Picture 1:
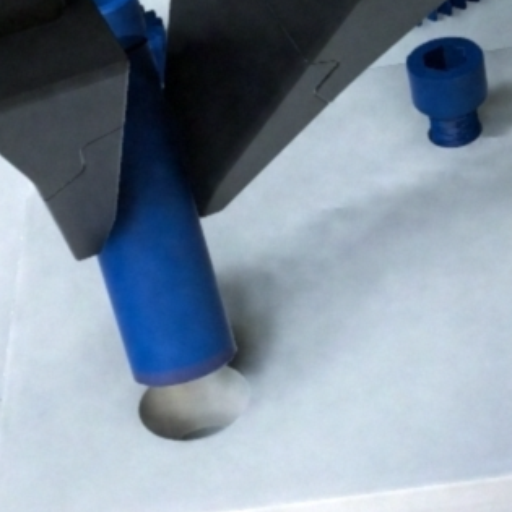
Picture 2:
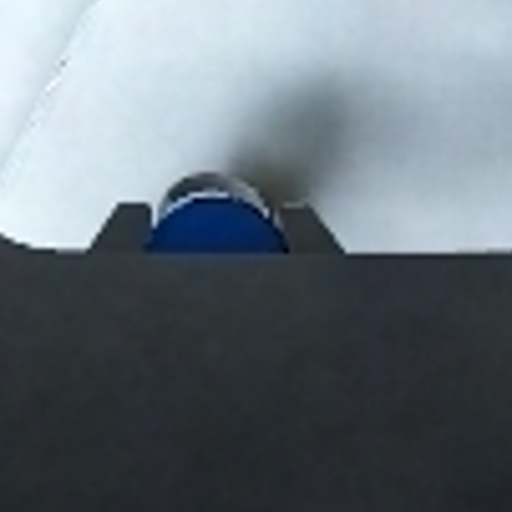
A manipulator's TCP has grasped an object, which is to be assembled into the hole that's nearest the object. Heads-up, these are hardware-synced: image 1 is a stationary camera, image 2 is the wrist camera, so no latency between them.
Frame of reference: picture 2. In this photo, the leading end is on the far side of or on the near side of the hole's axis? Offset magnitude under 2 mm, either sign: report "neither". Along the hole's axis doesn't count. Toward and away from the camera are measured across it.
neither
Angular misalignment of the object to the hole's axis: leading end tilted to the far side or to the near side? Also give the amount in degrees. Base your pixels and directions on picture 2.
Far side, 23°
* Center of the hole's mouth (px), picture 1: [193, 400]
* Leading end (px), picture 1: [185, 366]
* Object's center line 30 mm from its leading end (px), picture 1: [130, 178]
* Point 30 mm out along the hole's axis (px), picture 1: [152, 249]
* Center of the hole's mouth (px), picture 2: [212, 225]
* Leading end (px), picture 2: [209, 246]
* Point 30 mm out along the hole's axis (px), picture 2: [192, 320]
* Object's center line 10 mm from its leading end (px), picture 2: [209, 250]
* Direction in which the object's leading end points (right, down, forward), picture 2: [0.02, 0.15, 0.99]
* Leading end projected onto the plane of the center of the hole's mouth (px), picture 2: [213, 226]
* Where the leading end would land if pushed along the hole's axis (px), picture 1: [195, 400]
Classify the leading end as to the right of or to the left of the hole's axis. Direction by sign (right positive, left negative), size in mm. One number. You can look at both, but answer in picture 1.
0.2
